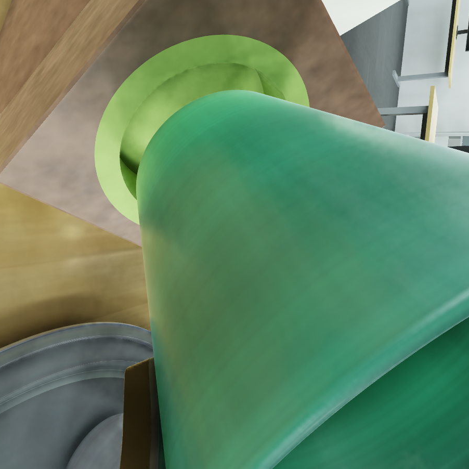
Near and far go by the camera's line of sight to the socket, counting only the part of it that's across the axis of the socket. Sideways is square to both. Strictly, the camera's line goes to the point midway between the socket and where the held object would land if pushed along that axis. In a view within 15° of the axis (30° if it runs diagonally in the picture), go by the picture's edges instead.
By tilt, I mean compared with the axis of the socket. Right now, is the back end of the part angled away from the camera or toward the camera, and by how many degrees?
Toward the camera, 8 degrees
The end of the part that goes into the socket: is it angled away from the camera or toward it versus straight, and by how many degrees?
Away from the camera, 8°
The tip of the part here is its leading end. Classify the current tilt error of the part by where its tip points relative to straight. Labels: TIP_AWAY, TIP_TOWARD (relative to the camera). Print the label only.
TIP_AWAY
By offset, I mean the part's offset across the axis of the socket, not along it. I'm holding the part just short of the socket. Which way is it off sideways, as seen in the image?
Left.
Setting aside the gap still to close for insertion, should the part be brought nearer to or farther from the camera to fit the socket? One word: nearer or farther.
farther
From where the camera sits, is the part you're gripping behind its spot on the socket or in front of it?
In front
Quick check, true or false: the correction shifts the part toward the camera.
False
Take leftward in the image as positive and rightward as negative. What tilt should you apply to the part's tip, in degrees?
-4°
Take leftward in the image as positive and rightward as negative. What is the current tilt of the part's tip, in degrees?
4°
